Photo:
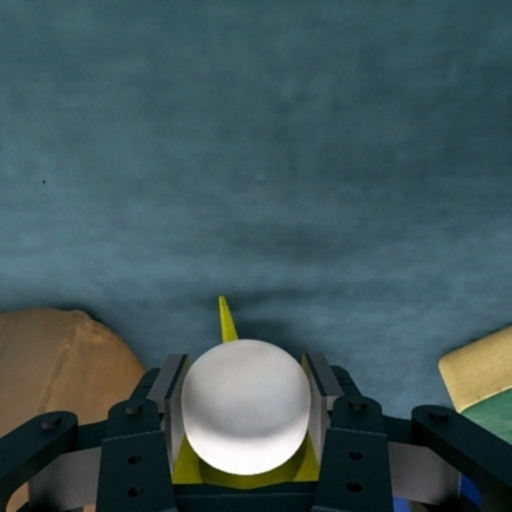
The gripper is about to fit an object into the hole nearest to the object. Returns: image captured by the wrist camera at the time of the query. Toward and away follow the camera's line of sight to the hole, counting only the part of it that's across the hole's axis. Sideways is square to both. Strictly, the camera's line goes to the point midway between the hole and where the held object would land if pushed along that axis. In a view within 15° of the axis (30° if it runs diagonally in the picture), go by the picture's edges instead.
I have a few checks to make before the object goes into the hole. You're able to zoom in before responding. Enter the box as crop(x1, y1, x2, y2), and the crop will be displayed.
crop(130, 242, 400, 512)
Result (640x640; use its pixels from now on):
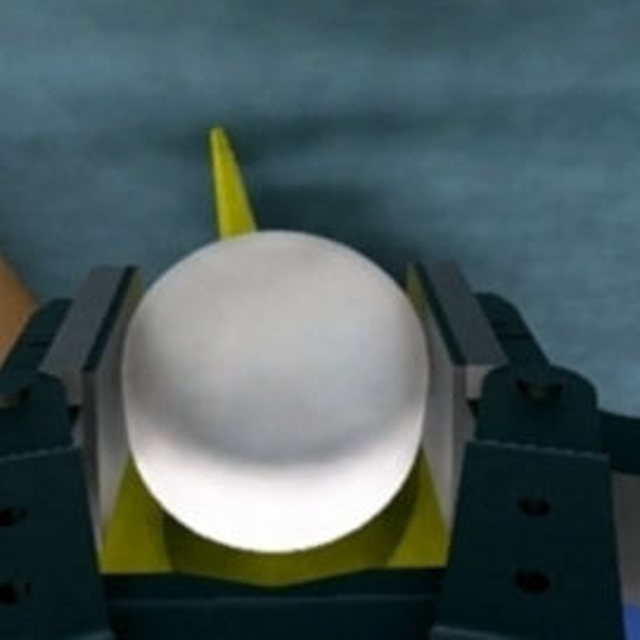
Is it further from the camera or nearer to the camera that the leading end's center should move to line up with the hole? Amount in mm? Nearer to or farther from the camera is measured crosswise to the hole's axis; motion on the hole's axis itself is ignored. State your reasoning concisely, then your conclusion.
Leading end at (275, 403), hole at (279, 469)
Gap along the axis ≈ 15.5 mm
Pushed straight in, it lands at (298, 452)
Its miss has a component of 4.8 px further from the camera
Scale that way ≈ 6.29 px/mm
Offset = 4.8 / 6.29 = 0.8 mm
Answer: 0.8 mm nearer
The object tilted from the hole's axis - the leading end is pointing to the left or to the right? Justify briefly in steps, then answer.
Leading end at (275, 403)
10 mm back along its center line: (275, 361)
If it were straight, that would be at (258, 367)
The difference has a component of 18.2 px to the right
At about 7.58 px/mm, that's 18.2 / 7.58 = 2.4 mm
Its rear end leans asin(2.4 / 10) = 14° that way, so its leading end points to the left
Answer: Left
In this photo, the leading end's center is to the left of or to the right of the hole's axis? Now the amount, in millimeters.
3.6 mm right
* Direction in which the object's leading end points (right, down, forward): [-0.02, 0.78, 0.62]
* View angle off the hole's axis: 27°
